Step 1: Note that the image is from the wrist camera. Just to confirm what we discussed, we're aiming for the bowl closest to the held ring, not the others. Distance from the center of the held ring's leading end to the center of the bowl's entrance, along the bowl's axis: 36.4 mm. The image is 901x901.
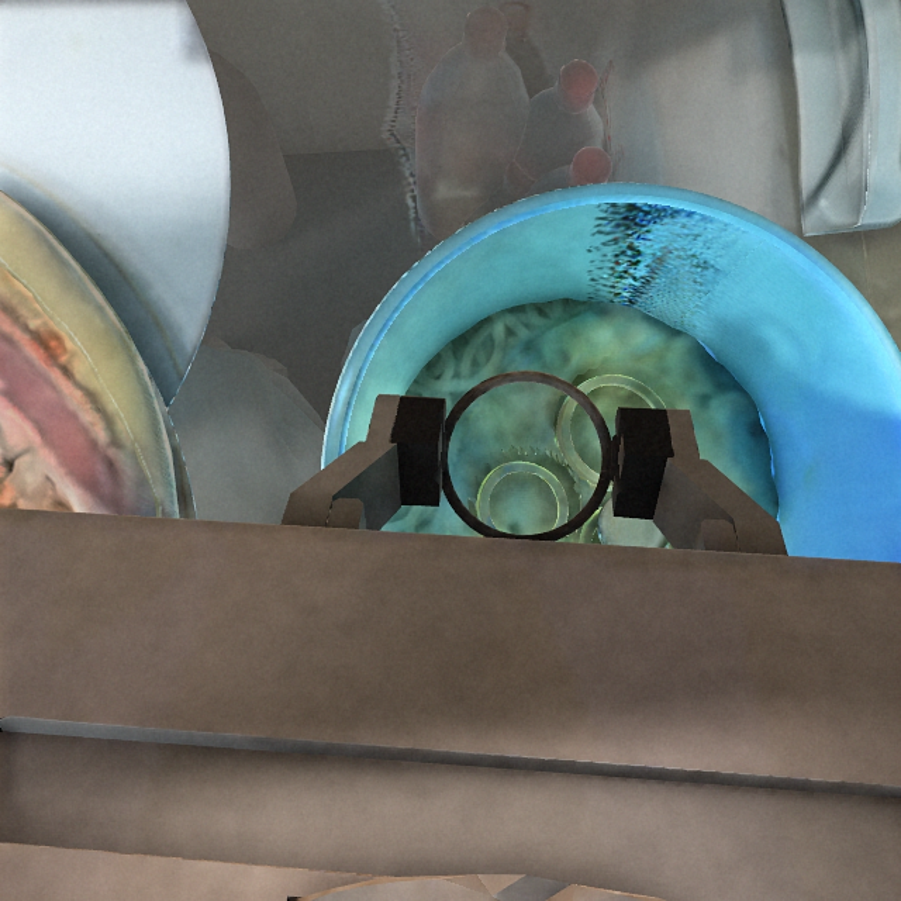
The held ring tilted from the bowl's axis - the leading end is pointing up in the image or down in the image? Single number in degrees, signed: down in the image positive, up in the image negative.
-9
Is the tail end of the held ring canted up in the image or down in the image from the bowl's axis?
Down
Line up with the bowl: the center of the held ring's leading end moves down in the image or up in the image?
Down
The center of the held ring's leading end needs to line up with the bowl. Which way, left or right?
Right
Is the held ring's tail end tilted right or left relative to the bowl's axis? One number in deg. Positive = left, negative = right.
6
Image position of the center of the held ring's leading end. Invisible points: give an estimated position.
[524, 458]
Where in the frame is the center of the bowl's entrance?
[633, 478]
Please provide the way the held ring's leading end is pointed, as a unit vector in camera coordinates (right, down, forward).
[0.07, -0.04, 1.00]
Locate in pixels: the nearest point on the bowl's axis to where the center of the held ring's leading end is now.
[676, 464]
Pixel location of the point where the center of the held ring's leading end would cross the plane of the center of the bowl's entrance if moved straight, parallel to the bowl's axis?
[506, 472]
